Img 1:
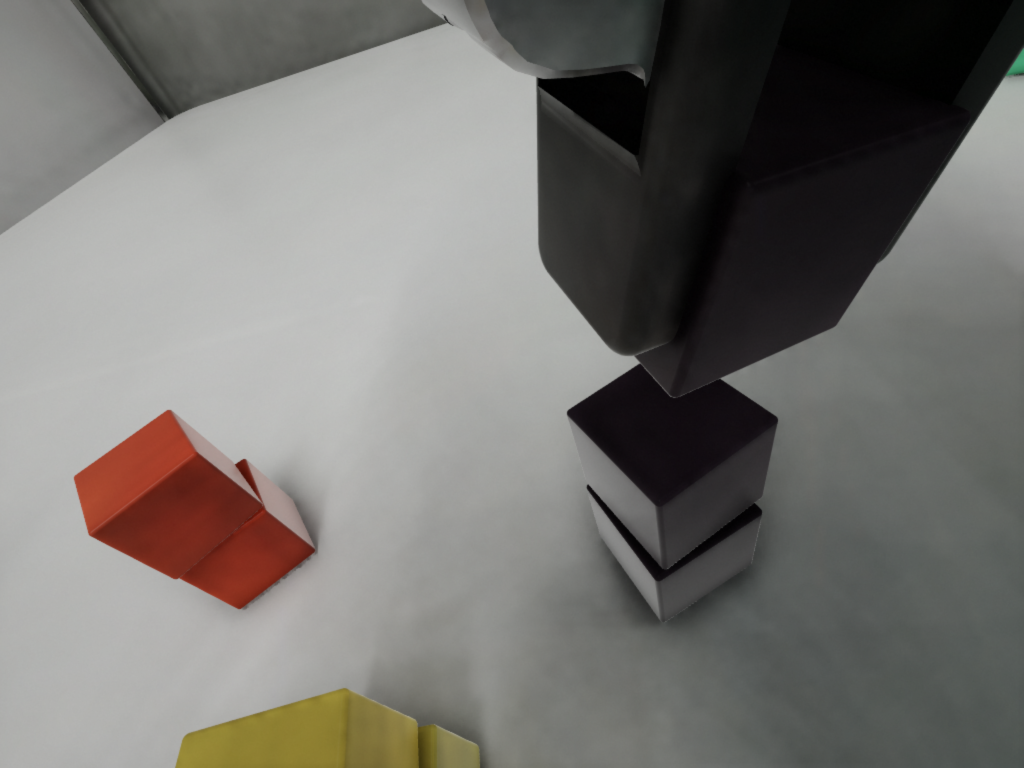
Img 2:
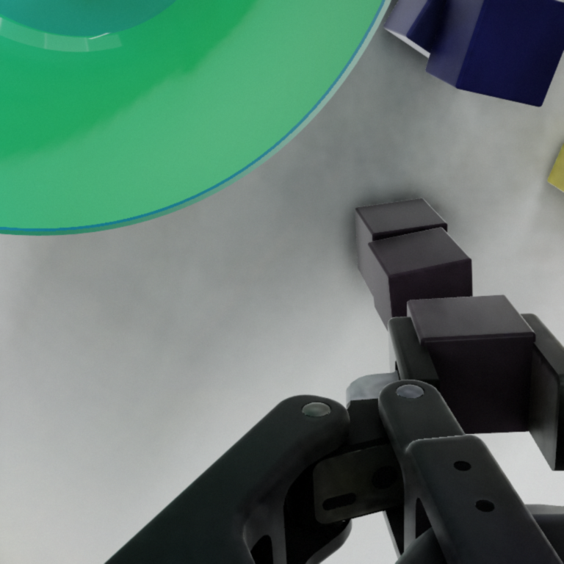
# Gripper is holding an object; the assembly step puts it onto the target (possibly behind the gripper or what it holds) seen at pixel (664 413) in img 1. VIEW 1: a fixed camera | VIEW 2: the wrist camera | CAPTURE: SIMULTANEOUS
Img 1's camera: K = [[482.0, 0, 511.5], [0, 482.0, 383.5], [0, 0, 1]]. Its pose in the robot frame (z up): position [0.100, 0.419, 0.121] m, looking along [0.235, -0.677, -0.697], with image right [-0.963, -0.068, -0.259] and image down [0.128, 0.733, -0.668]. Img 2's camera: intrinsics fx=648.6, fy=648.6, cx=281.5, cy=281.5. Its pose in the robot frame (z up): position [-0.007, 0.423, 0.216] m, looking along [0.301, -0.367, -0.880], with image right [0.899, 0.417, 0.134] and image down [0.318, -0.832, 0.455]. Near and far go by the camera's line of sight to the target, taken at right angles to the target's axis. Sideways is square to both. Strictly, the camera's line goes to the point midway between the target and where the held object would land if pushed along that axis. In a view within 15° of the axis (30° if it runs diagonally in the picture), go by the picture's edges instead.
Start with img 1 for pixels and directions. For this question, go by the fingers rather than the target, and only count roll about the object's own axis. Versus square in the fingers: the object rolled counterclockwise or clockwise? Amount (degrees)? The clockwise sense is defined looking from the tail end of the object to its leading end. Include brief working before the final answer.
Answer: Across its leading end, its midline runs from (634, 252) to (759, 364)
Square in the fingers, that would run from (635, 251) to (757, 365)
So it's rolled about 1° counterclockwise
Answer: counterclockwise, 1°
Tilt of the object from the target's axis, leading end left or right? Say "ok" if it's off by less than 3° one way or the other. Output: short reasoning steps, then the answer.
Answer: Leading end at (689, 301)
10 mm back along its center line: (709, 236)
If it were straight, that would be at (689, 236)
The difference has a component of 20.8 px right
At about 9.04 px/mm, that's 20.8 / 9.04 = 2.3 mm
Its tail end leans asin(2.3 / 10) = 13° that way, so its leading end points left
Answer: left
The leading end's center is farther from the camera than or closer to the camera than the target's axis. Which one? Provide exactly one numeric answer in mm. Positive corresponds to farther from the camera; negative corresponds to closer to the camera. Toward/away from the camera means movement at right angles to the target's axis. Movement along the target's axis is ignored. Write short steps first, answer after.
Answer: Img 1: leading end at (689, 301), target at (664, 413)
Img 2: leading end at (455, 341), target at (433, 304)
Let g be the gap along the axis, d the offset away from img 1's camera, and s the offset to the right in img 1
s ≈ 4.1 mm
In img 1 it looks 14.8 mm out along the axis: 0.62 g + 0.78 d - 0.03 s = 14.8
In img 2 it looks -0.7 mm across the axis (right is positive): -0.93 d - 0.38 s = -0.7
Solving: g = 25.2 mm, d = -0.9 mm
Answer: -0.9
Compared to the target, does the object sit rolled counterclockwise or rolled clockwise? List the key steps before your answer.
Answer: Across its leading end, its midline runs from (634, 252) to (759, 364)
Matched to the target, that would run from (628, 254) to (766, 360)
So it's rolled about 5° clockwise
Answer: clockwise
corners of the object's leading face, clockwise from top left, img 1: (559, 277), (702, 229), (837, 329), (671, 403)
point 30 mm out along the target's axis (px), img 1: (655, 270)
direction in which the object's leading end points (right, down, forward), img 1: [0.04, 0.64, 0.77]
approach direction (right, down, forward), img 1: [0.26, 0.67, 0.70]
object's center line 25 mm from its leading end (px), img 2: (477, 386)
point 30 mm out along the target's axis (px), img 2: (471, 360)
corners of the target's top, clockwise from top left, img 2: (388, 276), (473, 258), (474, 331), (395, 348)
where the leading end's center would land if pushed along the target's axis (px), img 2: (424, 296)
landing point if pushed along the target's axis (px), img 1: (689, 417)
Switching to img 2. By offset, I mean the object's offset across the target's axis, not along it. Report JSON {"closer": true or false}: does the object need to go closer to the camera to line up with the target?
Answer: {"closer": false}
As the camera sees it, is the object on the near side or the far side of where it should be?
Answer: the near side
